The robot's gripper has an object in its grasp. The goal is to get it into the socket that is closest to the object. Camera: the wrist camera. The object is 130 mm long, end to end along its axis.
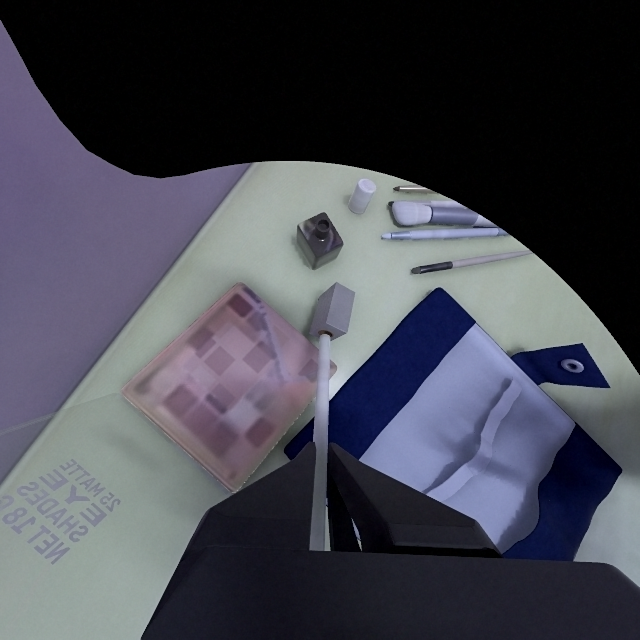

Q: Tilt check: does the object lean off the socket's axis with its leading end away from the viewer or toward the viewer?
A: Away

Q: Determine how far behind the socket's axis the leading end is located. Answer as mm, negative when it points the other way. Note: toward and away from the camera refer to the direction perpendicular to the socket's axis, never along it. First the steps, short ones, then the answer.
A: Leading end at [325, 336], socket at [325, 334]
Gap along the axis ≈ 3.4 mm
Pushed straight in, it lands at [326, 331]
Its miss has a component of 2.2 px toward the viewer
Scale that way ≈ 0.62 px/mm
Offset = 2.2 / 0.62 = 3.5 mm
=> -3.5

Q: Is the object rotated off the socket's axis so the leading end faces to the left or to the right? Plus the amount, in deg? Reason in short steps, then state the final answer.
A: Leading end at [325, 336]
50 mm back along its center line: [321, 408]
If it were straight, that would be at [306, 411]
The difference has a component of 13.7 px to the right
At about 1.76 px/mm, that's 13.7 / 1.76 = 7.8 mm
Its back end leans asin(7.8 / 50) = 9° that way, so its leading end points to the left
=> Left, 9°
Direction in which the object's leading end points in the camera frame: [0.05, -0.75, 0.66]
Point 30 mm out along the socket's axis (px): [315, 374]
